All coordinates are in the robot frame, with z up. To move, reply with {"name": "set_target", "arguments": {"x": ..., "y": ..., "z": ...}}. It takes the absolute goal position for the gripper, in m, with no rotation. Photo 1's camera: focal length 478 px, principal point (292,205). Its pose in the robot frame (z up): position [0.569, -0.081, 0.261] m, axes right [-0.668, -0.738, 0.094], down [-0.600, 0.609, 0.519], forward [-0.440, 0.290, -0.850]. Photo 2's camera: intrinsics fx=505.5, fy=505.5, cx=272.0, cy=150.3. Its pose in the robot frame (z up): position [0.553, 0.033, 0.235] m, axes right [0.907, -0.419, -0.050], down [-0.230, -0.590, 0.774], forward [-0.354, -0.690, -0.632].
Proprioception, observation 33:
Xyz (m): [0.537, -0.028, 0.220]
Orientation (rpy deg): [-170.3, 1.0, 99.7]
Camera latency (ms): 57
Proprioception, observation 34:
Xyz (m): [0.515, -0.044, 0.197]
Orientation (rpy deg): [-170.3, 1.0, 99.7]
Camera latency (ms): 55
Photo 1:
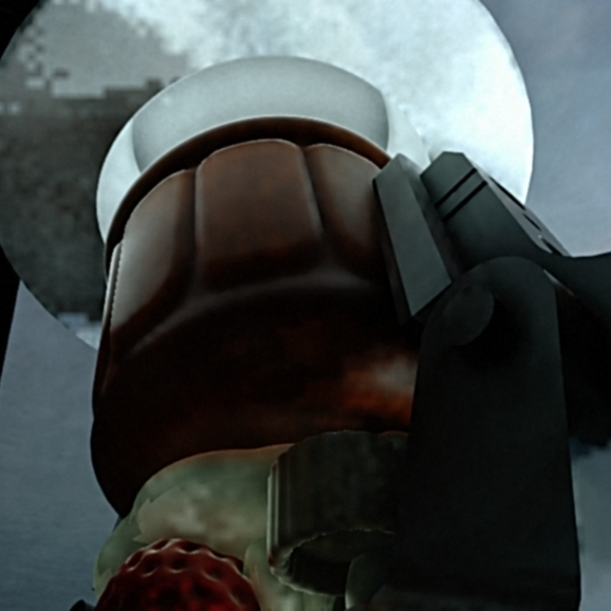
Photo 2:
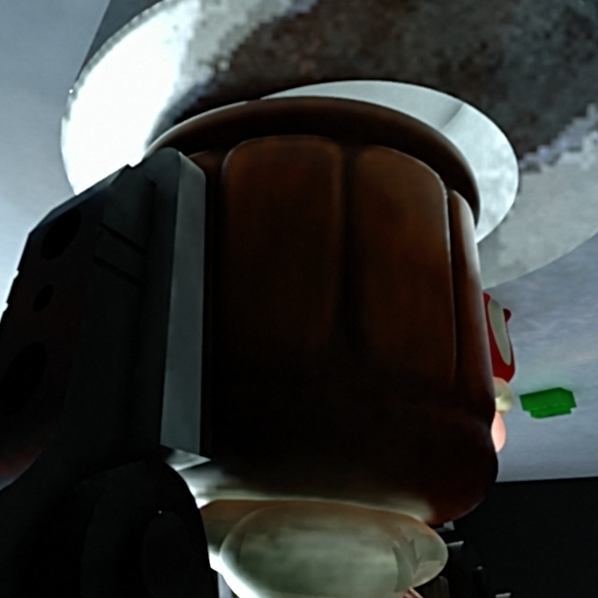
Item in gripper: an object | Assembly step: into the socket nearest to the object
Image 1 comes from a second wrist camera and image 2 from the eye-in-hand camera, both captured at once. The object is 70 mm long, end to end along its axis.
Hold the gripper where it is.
{"name": "set_target", "arguments": {"x": 0.515, "y": -0.044, "z": 0.197}}

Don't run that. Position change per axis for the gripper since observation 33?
[-0.022, -0.016, -0.023]

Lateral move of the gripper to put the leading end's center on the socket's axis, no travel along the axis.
{"name": "set_target", "arguments": {"x": 0.521, "y": -0.049, "z": 0.197}}
